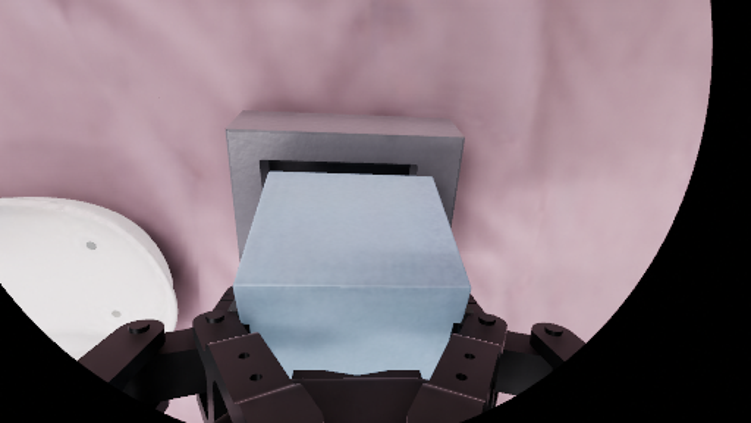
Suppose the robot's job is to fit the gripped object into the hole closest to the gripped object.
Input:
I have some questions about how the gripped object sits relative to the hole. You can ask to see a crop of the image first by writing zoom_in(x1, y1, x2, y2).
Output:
zoom_in(170, 63, 530, 423)
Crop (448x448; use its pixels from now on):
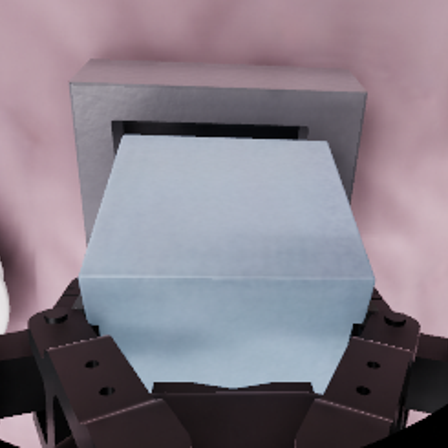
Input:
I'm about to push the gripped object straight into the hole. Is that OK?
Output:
Not yet. Swing the gripped object's tail end 7 degrees nearer to the camera, pivoting on its leading end. Move the gripped object 5.2 mm to the left. Then push it straight in.
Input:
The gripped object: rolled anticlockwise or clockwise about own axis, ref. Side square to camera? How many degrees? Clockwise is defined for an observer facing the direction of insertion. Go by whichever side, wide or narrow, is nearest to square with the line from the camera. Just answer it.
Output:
3 degrees clockwise
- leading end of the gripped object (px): (223, 218)
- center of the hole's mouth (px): (209, 210)
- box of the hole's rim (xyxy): [110, 120, 308, 285]
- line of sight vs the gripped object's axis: 38 degrees
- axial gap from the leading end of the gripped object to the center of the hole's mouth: 6.3 mm
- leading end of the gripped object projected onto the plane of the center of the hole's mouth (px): (223, 210)
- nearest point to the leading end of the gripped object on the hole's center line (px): (209, 218)
